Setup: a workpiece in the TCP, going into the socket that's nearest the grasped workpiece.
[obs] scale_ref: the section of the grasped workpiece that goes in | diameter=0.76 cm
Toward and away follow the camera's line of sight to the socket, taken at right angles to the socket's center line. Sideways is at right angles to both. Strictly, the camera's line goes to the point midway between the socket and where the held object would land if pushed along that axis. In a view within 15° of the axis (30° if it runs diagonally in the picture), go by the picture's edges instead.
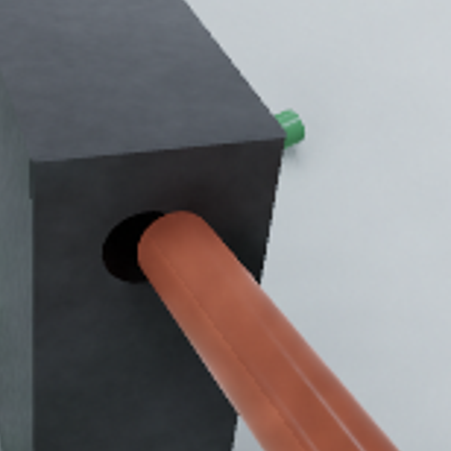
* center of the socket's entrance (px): [144, 248]
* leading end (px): [174, 247]
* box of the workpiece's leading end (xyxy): [137, 211, 211, 282]
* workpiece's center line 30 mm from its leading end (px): [321, 438]
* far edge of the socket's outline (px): [159, 278]
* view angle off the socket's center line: 38°
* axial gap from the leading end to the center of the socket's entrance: 0.8 mm
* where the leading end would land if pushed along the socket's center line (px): [172, 243]
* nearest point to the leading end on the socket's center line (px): [146, 252]
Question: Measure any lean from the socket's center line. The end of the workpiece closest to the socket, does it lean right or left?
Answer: It leans left.
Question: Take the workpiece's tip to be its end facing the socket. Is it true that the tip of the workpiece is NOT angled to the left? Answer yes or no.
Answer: no
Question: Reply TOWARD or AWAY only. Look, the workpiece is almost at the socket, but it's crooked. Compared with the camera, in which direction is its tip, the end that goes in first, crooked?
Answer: AWAY
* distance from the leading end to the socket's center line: 2.7 mm
